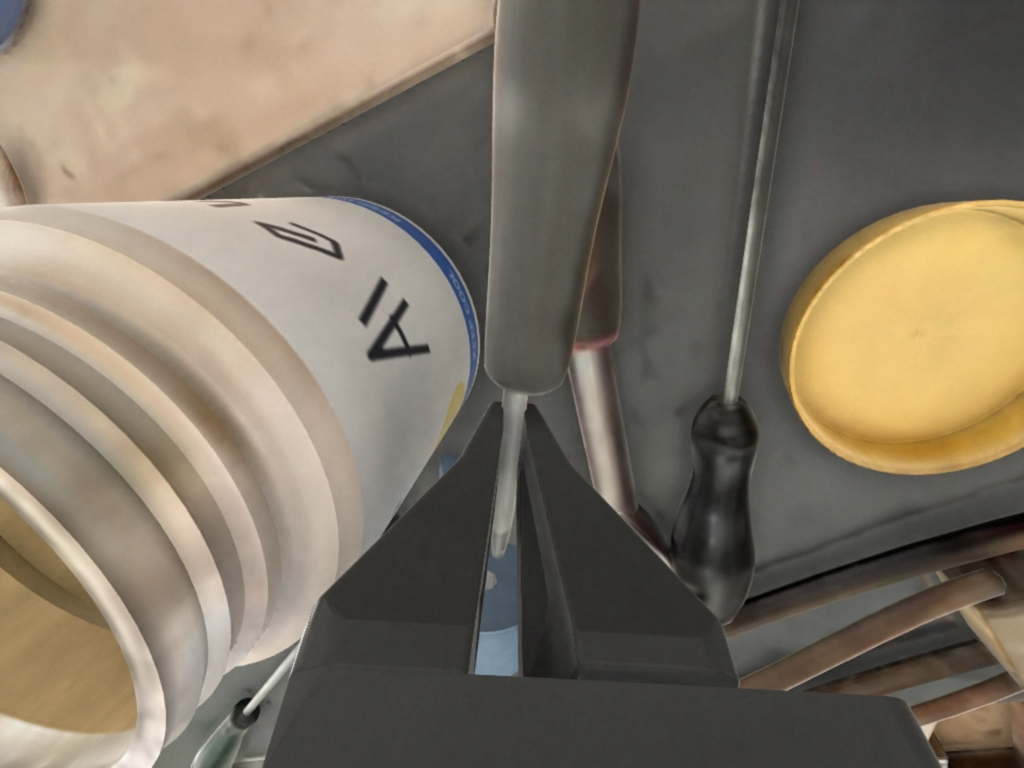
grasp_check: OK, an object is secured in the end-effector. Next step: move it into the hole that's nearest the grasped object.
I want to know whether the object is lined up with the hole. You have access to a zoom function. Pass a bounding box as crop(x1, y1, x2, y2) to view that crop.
crop(430, 460, 580, 610)
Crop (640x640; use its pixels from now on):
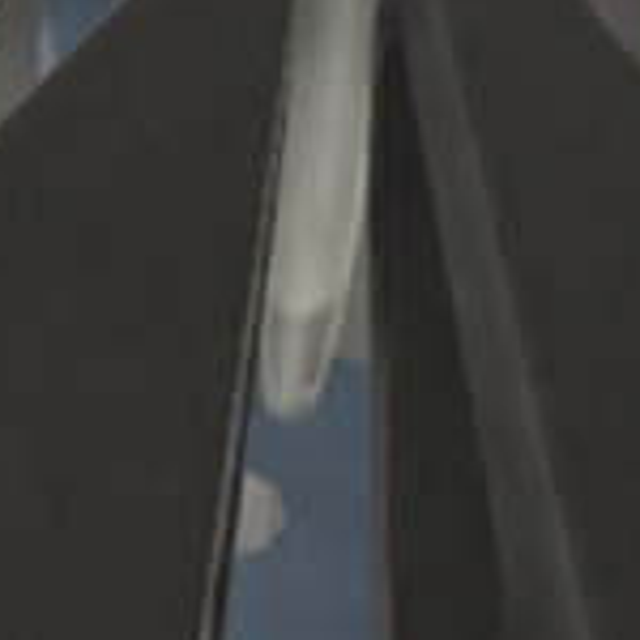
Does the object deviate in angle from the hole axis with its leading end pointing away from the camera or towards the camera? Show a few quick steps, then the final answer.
If it were straight, the object would be seen about 47° from end-on
It's seen about 40° from end-on
Its back end leans 47 - 40 = 7° towards the camera, so its leading end points away from the camera
Final answer: Away
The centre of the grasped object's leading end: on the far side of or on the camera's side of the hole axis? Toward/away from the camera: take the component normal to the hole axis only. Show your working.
Leading end at (289, 404), hole at (229, 510)
Gap along the axis ≈ 9.1 mm
Pushed straight in, it lands at (279, 497)
Its miss has a component of 17.9 px away from the camera
Scale that way ≈ 10.21 px/mm
Offset = 17.9 / 10.21 = 1.8 mm
Final answer: Far side
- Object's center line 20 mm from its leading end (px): (312, 208)
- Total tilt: 7°
